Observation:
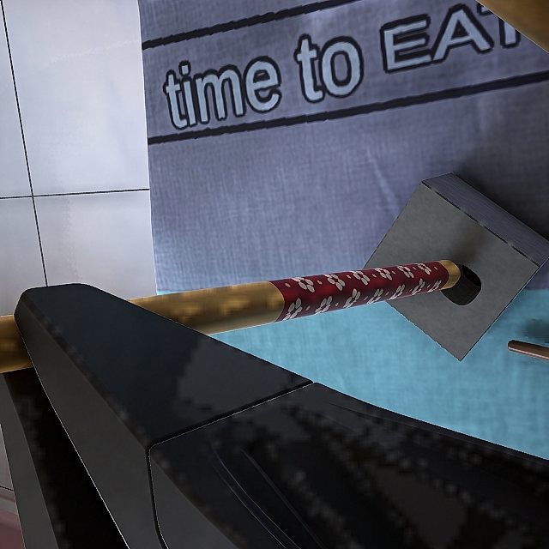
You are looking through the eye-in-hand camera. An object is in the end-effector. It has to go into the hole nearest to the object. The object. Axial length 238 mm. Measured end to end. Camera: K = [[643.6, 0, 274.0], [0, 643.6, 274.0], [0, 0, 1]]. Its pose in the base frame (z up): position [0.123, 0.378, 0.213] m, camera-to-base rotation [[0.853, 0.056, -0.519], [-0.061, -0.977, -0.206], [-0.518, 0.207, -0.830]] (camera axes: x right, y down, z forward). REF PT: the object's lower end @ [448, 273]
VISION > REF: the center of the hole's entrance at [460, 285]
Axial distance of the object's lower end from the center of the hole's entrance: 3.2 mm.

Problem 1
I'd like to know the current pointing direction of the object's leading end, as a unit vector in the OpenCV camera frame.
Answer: [0.63, -0.07, 0.77]
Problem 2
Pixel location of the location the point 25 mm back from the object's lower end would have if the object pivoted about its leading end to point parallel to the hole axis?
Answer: [421, 293]
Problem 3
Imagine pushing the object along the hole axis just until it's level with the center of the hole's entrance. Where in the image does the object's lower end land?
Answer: [451, 271]
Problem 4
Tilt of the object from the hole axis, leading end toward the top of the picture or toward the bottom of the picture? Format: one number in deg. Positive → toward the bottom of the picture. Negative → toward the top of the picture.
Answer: 7
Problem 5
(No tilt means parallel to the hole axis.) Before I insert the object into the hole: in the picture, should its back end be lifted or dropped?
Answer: Dropped
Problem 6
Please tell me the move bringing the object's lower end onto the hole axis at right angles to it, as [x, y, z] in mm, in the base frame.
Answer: [2.4, -4.0, 0.0]
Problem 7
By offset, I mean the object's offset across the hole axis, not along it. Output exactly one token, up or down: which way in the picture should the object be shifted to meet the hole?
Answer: down
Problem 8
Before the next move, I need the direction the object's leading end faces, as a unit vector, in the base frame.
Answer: [0.14, -0.13, -0.98]
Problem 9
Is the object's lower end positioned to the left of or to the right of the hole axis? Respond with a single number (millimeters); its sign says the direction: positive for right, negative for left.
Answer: -3
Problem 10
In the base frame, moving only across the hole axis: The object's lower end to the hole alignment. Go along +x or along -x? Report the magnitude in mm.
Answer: +x, 2 mm
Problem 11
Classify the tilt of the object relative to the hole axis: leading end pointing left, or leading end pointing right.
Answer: Right
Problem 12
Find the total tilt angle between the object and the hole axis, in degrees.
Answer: 11 deg
